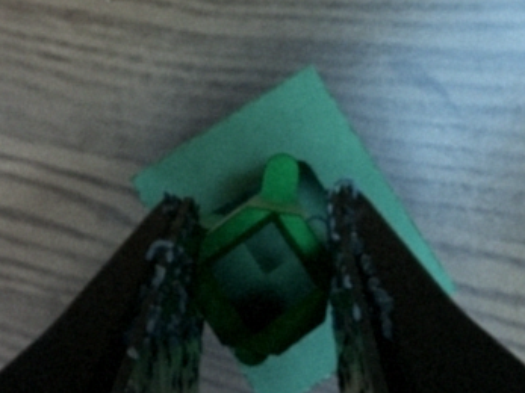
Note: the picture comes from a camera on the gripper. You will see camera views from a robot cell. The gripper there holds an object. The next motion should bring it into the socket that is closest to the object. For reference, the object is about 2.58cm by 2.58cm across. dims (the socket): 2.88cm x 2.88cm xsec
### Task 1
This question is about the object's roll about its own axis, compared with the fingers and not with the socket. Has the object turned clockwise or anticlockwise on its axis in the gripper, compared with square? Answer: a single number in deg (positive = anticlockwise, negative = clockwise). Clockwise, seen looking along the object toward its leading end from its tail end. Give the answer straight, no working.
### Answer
32

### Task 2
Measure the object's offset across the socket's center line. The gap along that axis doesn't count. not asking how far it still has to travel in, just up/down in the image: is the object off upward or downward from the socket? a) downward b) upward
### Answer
b

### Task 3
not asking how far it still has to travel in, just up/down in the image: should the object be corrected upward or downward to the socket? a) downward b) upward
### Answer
a

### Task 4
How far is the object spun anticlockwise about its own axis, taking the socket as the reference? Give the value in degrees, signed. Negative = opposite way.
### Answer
3

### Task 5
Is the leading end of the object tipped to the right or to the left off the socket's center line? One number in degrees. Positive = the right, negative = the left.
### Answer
0

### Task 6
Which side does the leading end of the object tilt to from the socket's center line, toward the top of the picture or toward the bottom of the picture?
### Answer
Down

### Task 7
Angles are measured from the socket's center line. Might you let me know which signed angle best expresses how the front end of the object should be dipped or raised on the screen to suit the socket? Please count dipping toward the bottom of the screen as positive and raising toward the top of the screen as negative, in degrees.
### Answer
-2°

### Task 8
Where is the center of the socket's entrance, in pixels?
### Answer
(282, 247)

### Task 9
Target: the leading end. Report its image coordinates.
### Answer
(271, 238)

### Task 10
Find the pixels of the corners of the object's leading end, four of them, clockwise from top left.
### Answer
(184, 222), (286, 149), (360, 254), (256, 331)

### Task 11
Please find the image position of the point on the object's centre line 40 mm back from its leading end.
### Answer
(264, 272)

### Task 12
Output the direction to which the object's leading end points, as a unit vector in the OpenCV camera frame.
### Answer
[0.02, 0.17, 0.98]

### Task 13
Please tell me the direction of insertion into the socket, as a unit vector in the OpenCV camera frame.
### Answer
[0.02, 0.14, 0.99]

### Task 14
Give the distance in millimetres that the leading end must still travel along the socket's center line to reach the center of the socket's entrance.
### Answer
Unclear from nearly end-on: about 0 to 9 mm. A look from the side would settle it.

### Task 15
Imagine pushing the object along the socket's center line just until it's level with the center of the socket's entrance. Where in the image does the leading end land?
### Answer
(272, 233)

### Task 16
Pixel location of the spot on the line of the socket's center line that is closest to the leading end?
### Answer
(282, 253)

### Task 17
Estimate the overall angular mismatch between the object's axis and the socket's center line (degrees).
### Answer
2°
